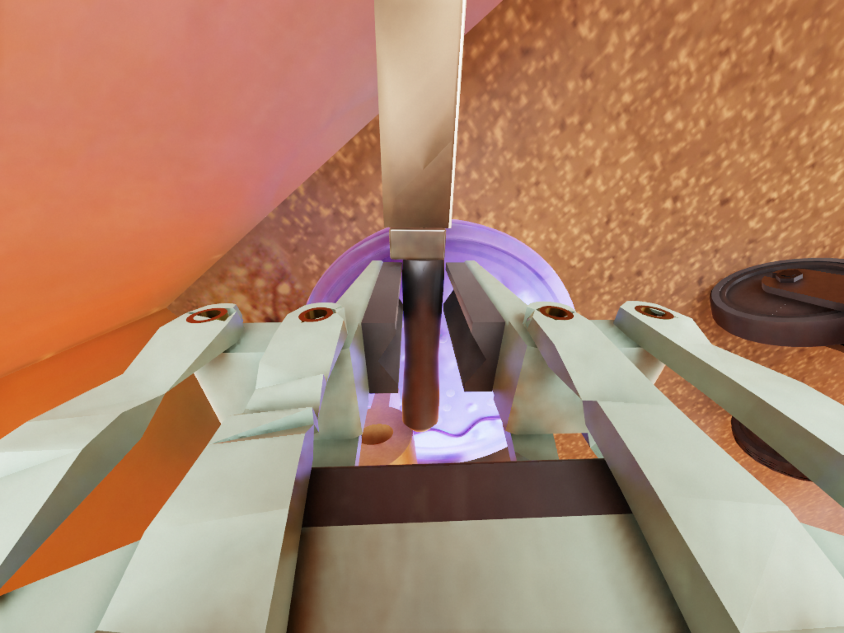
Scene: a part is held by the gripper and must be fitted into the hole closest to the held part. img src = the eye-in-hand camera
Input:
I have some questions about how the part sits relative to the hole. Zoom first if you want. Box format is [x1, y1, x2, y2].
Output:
[310, 280, 520, 490]
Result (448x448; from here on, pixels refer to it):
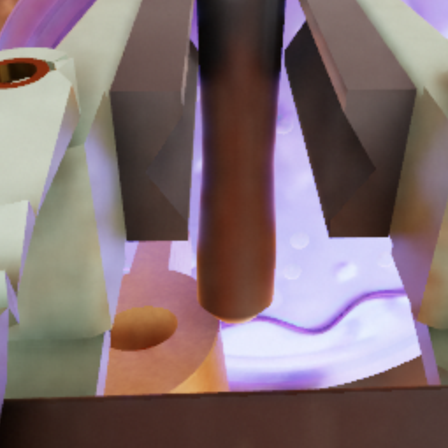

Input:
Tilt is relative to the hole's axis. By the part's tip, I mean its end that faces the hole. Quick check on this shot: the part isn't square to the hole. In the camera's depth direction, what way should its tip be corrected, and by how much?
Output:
Toward the camera, 4°

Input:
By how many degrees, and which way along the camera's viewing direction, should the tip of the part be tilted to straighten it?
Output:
4° toward the camera

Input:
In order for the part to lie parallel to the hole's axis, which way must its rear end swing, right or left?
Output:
left

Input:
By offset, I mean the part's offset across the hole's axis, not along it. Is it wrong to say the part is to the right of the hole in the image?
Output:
No

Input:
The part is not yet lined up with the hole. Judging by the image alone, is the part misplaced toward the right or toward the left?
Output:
Toward the right
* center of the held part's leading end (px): [235, 313]
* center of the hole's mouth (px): [139, 327]
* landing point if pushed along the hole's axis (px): [236, 321]
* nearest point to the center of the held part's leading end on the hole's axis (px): [137, 320]
